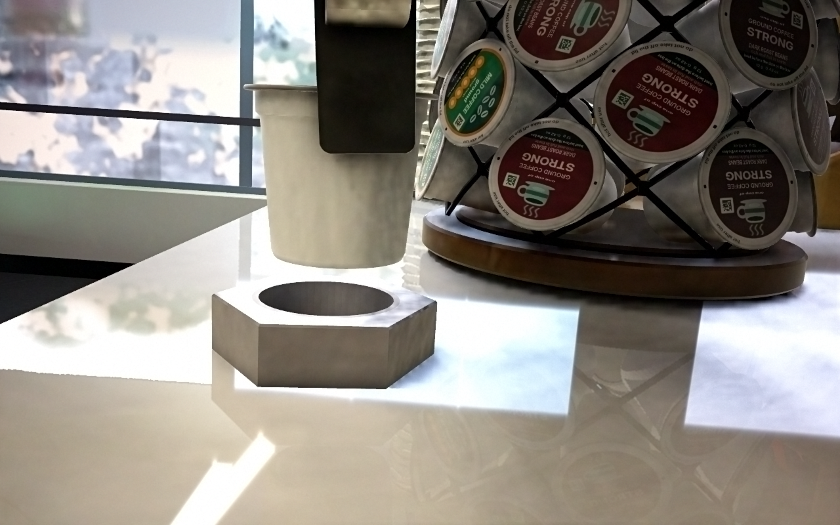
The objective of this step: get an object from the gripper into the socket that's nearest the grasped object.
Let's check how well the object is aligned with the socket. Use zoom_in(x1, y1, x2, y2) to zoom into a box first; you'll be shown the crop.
zoom_in(190, 70, 530, 410)
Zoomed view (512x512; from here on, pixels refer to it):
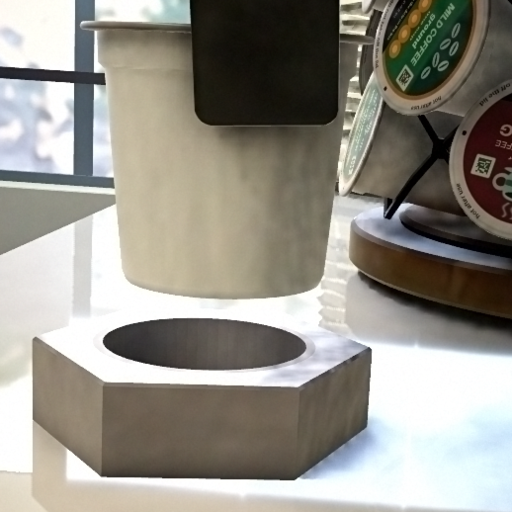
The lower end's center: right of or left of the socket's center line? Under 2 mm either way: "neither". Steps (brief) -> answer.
Lower end at [223, 280], socket at [205, 341]
Gap along the axis ≈ 14.7 mm
Pushed straight in, it lands at [220, 357]
Its miss has a component of 15.2 px right
Scale that way ≈ 5.27 px/mm
Offset = 15.2 / 5.27 = 2.9 mm
Final answer: Right
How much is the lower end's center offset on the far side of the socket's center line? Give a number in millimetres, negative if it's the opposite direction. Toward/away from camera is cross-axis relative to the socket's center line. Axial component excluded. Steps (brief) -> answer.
Lower end at [223, 280], socket at [205, 341]
Gap along the axis ≈ 14.7 mm
Pushed straight in, it lands at [220, 357]
Its miss has a component of 15.6 px towards the camera
Scale that way ≈ 1.39 px/mm
Offset = 15.6 / 1.39 = 11.2 mm
Final answer: -11.2
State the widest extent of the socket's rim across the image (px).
203 px
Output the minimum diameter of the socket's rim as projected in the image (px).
52 px
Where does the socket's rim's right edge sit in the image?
[306, 344]
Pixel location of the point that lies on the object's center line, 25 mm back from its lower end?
[226, 142]
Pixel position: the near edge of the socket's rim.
[203, 370]
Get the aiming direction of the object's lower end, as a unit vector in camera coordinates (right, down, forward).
[-0.05, 0.98, 0.21]
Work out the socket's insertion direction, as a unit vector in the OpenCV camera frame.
[-0.06, 0.98, 0.20]
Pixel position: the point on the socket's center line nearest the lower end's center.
[208, 267]
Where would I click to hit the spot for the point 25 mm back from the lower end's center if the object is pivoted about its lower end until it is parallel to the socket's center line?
[228, 142]
